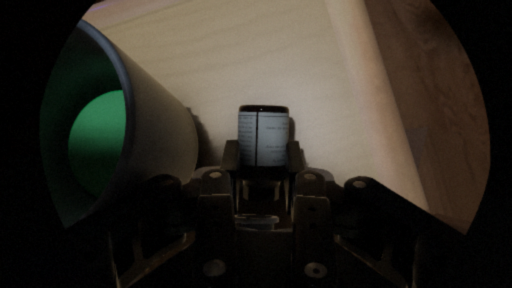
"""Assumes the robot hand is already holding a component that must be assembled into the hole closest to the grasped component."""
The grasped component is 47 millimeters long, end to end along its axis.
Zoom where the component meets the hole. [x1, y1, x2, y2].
[180, 70, 340, 230]
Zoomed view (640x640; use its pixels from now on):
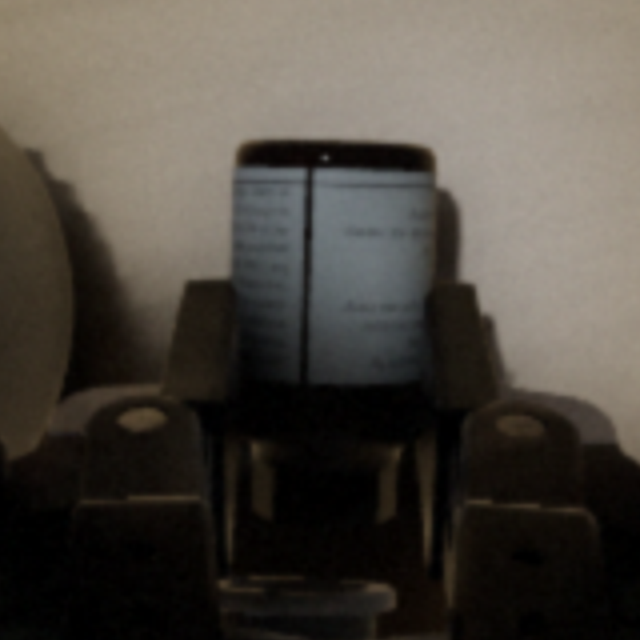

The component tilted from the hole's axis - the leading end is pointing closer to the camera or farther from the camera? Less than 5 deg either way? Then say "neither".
Farther

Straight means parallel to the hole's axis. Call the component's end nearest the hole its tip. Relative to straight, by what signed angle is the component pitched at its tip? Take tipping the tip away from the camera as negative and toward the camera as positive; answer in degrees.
-11°

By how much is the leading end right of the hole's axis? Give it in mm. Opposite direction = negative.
3.1

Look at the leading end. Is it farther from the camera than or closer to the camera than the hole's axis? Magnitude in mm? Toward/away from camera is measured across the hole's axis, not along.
Hard to tell from this view: somewhere between 5.0 mm closer and 20.0 mm farther. I'd look again from closer, or from another side.
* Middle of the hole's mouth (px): x=297, y=585
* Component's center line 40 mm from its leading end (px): x=333, y=200
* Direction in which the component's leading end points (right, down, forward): [-0.03, 1.00, 0.07]
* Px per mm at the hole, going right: 7.8
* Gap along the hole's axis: 9.2 mm
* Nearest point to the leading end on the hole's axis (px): x=299, y=512
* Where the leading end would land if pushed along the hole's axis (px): x=322, y=585
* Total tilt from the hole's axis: 11 deg
